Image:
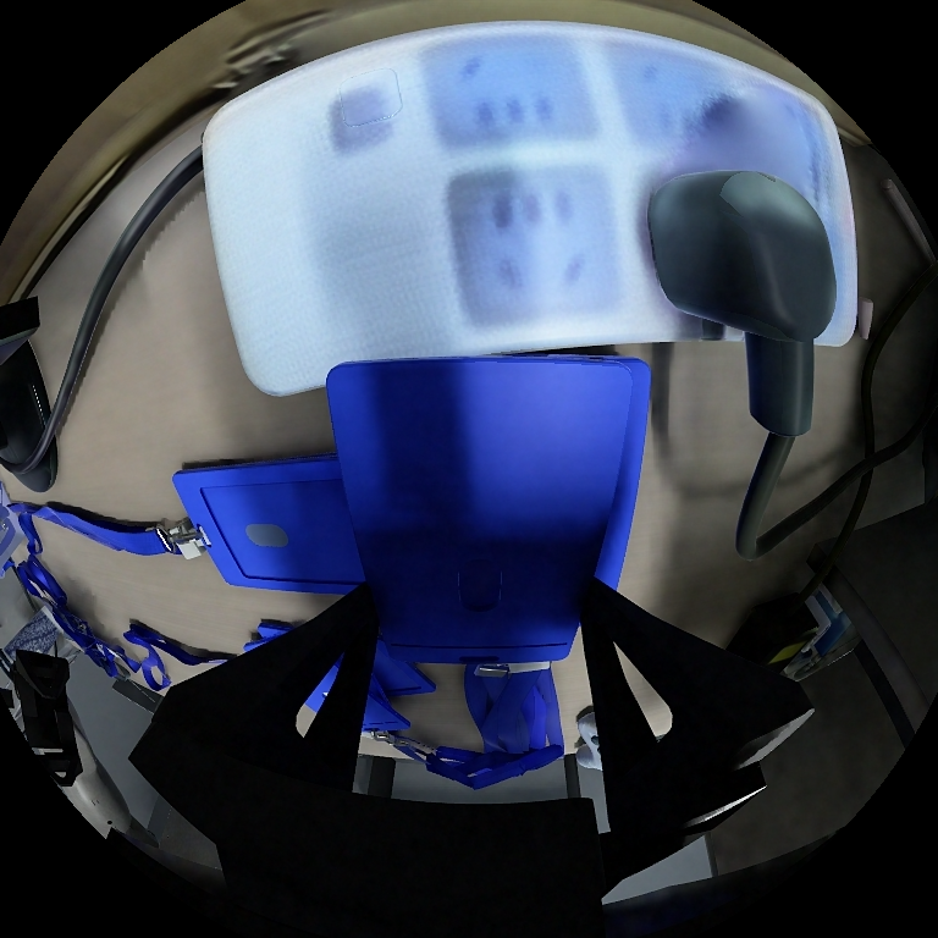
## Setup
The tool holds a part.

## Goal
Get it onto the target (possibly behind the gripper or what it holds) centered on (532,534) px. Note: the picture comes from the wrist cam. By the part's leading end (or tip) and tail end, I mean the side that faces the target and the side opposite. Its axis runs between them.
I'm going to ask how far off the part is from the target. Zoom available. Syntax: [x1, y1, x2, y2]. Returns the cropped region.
[170, 190, 730, 750]
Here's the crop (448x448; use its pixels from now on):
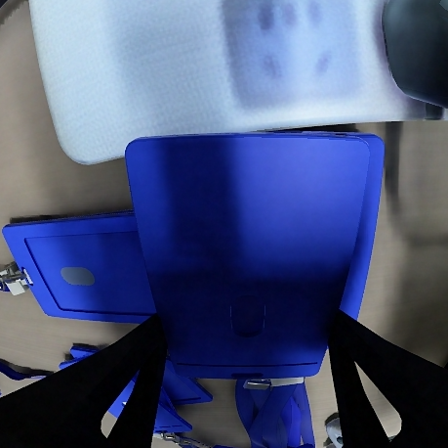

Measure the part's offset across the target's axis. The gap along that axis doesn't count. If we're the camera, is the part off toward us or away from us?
toward us

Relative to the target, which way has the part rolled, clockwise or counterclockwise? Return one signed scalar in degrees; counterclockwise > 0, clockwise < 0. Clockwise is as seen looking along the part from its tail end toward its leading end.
-5

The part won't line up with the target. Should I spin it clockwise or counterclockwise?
Spin it 5° counterclockwise.

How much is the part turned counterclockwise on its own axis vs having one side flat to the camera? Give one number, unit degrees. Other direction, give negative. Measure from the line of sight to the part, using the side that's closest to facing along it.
-1

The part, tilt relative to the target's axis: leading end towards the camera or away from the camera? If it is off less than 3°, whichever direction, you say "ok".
ok
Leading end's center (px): (247, 290)
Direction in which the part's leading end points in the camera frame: [0.01, -0.47, 0.88]
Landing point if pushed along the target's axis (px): (247, 268)
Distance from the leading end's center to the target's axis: 17.4 mm
